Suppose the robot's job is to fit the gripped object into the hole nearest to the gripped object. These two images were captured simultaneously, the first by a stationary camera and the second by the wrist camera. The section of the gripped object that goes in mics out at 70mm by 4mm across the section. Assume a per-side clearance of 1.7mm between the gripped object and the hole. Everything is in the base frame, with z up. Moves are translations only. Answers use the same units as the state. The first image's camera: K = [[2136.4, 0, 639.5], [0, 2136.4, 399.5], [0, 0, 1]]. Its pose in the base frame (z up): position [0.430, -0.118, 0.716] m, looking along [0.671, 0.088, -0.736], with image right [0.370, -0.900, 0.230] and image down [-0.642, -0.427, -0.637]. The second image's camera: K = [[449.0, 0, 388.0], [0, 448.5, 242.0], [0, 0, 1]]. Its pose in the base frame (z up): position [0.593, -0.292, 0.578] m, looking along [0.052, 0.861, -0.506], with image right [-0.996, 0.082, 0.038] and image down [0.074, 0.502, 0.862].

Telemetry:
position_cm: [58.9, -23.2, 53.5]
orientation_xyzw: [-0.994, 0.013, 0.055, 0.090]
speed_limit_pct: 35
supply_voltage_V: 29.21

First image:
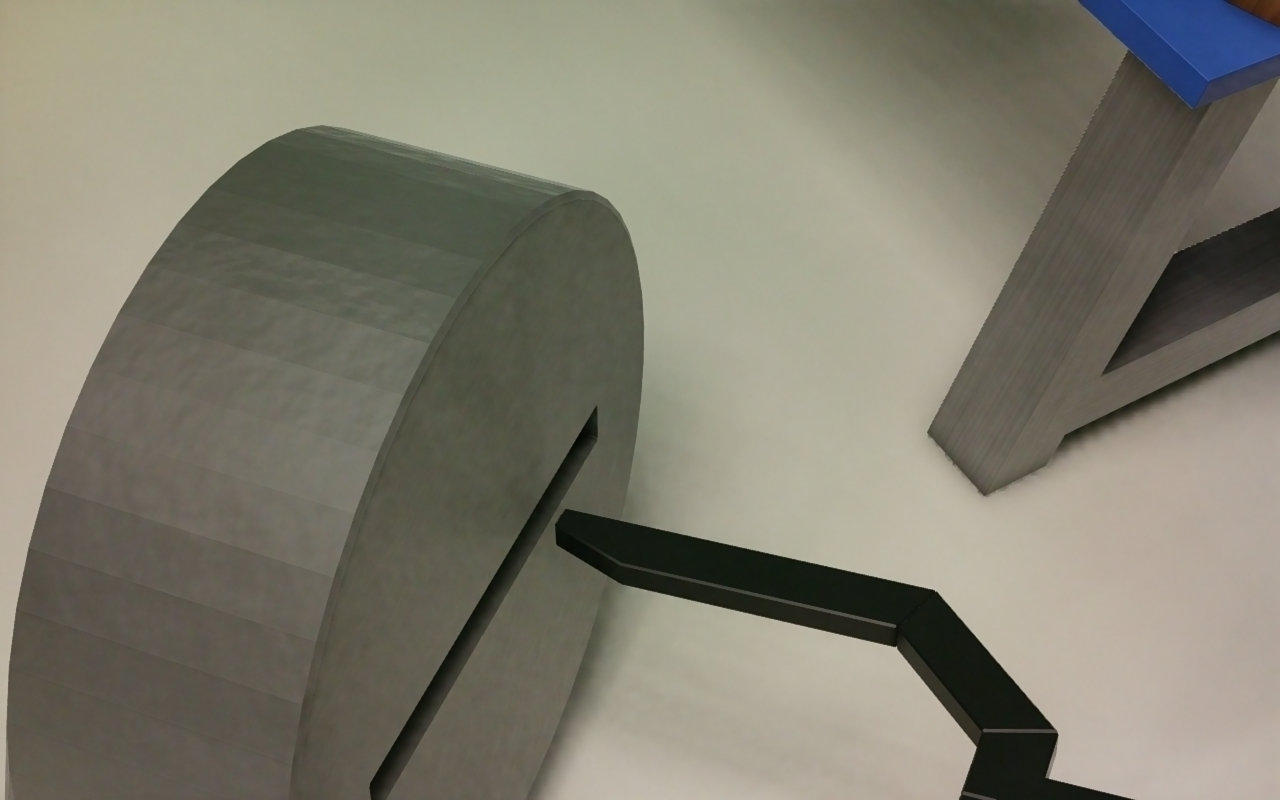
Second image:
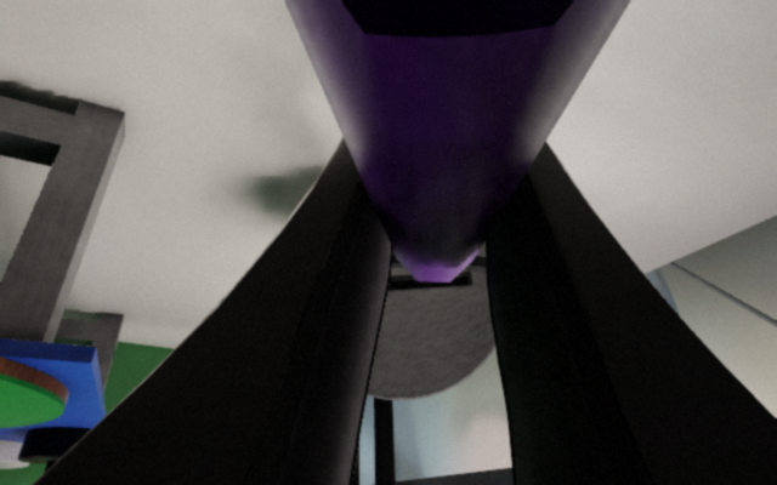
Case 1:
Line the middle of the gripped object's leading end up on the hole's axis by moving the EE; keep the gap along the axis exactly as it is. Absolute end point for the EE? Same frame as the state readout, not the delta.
[60.5, -23.3, 53.3]

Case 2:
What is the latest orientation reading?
[-0.994, 0.013, 0.055, 0.090]
